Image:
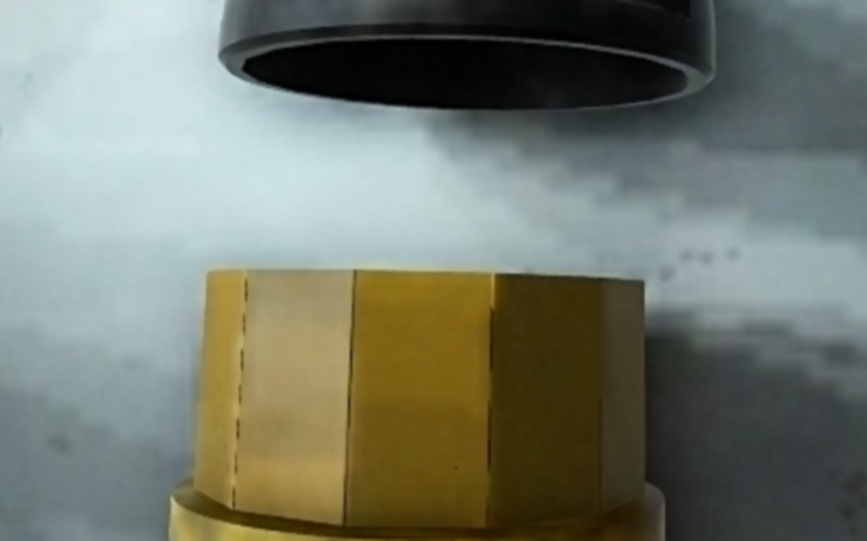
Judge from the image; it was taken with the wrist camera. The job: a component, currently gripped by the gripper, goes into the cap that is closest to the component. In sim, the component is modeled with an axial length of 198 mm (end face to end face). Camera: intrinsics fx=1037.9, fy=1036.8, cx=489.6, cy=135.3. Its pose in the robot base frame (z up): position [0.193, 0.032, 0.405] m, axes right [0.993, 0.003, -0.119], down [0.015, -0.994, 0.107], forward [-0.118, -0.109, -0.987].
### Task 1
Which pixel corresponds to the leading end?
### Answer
(428,276)

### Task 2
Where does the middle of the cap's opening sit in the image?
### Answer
(466,80)

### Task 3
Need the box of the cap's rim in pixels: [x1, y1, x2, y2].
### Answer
[247, 38, 691, 109]

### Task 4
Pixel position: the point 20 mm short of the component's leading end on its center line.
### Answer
(423,468)

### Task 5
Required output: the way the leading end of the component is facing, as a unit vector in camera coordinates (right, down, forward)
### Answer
[0.02, -0.99, 0.16]

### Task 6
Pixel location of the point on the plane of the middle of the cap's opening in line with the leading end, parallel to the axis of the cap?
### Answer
(435,83)

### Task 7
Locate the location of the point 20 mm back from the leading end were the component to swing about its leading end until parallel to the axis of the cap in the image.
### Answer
(422,466)

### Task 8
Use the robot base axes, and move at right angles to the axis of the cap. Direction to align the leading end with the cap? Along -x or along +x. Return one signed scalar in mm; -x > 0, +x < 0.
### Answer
-4

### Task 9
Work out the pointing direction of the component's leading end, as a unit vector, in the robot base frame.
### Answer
[-0.01, 0.96, -0.26]

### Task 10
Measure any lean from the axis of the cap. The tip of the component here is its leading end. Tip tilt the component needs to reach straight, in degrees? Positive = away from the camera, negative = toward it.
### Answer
-3.4°

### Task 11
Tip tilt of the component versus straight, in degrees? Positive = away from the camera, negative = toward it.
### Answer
+3.4°

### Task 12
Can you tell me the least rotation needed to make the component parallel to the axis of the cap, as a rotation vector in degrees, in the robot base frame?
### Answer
[3, 0, -1]

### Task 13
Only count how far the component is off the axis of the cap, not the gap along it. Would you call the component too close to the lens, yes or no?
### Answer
No

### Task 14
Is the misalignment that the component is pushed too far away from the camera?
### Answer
Yes

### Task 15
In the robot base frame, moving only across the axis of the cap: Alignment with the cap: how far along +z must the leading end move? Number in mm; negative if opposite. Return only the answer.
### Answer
+2
